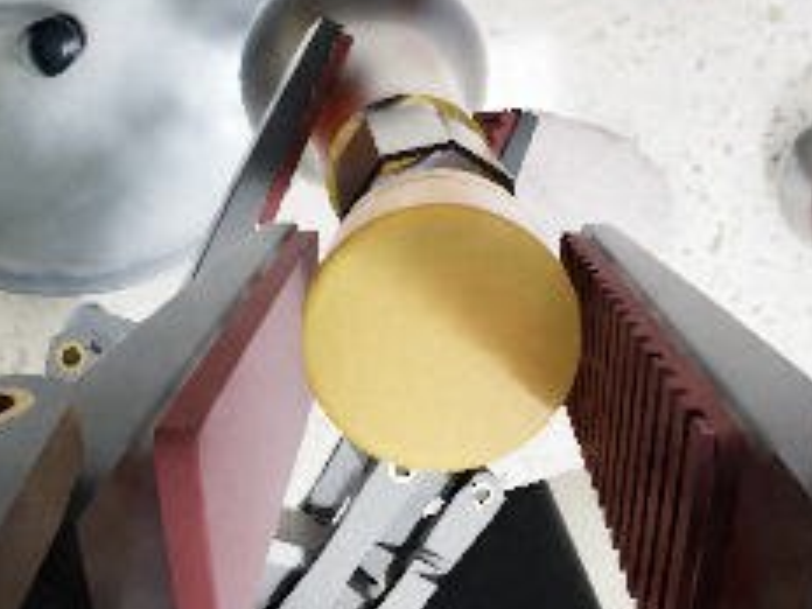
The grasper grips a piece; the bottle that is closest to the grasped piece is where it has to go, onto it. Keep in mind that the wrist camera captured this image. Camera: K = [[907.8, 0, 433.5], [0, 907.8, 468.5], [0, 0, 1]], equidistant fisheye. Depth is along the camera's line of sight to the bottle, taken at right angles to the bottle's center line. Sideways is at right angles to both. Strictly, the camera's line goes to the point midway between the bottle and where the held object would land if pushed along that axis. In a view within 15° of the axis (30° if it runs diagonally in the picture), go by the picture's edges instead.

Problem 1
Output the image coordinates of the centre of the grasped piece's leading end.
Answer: [438, 277]
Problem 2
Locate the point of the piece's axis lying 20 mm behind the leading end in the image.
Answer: [439, 316]
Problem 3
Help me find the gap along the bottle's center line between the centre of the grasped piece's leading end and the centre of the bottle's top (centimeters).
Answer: 0.5
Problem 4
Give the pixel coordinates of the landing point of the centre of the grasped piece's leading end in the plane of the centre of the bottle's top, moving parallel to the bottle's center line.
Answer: [433, 265]
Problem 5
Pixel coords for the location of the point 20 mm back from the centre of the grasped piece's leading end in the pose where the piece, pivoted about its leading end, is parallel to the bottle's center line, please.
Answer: [461, 333]
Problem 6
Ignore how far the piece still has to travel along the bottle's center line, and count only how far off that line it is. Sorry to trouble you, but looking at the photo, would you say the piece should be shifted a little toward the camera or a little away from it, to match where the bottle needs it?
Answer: toward
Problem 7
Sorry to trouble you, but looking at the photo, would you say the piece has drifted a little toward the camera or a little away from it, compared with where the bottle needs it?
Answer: away
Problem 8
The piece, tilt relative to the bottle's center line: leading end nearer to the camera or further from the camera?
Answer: further
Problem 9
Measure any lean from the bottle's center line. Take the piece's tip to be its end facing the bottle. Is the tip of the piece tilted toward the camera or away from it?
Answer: away
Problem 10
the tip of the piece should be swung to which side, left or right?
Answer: left
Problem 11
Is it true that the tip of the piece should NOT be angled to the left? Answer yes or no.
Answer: no
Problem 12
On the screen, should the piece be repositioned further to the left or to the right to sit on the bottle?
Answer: It should be repositioned further to the right.
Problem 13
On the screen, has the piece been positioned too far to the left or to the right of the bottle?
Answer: It has been positioned too far to the left.
